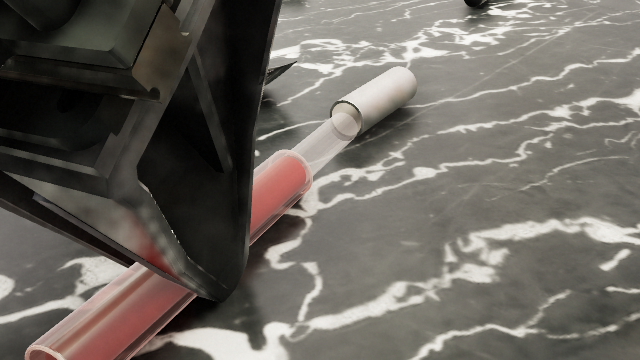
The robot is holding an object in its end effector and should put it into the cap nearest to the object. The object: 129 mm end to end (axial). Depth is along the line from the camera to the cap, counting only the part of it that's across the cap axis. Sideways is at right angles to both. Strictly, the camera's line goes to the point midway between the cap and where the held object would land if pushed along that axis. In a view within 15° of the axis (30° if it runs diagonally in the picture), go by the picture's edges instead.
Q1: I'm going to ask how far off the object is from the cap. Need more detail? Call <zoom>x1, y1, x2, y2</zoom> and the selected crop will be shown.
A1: <zoom>270, 80, 380, 190</zoom>
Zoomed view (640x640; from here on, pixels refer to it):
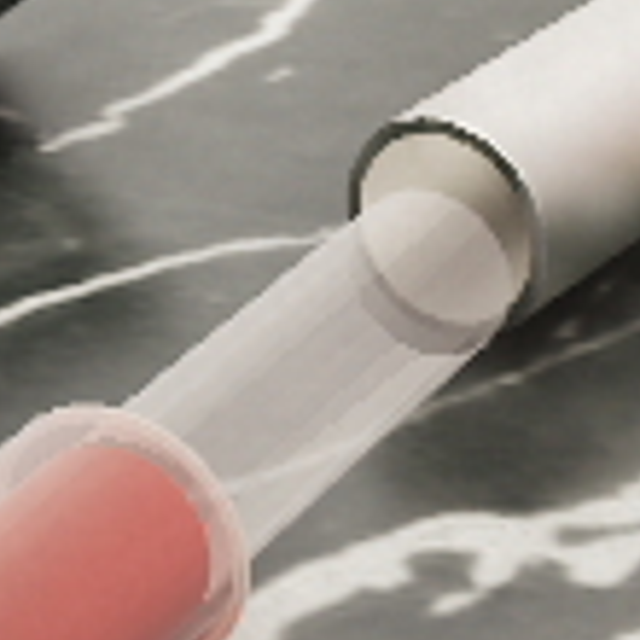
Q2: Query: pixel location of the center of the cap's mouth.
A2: [444, 229]
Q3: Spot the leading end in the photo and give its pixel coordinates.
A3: [429, 273]
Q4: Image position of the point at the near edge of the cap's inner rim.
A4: [511, 185]
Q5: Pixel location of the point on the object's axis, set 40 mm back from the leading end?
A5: [88, 567]
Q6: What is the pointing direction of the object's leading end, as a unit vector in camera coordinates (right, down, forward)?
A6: [0.46, -0.43, 0.77]
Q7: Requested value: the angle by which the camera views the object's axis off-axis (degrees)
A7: 35°
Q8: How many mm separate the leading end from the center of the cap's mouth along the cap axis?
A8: 1.8 mm
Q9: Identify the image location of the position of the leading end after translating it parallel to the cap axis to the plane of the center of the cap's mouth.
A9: [446, 262]
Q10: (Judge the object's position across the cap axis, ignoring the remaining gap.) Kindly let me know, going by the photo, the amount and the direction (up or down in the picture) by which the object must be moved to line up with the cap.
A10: Up, 1.7 mm
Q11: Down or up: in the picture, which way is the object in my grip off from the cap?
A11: down
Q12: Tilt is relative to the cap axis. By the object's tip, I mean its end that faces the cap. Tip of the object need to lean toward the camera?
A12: Yes
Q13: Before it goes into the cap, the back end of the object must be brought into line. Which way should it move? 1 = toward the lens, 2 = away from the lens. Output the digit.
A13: 2
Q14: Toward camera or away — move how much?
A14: 1.2 mm toward the camera.
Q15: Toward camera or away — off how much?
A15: 1.2 mm away from the camera.
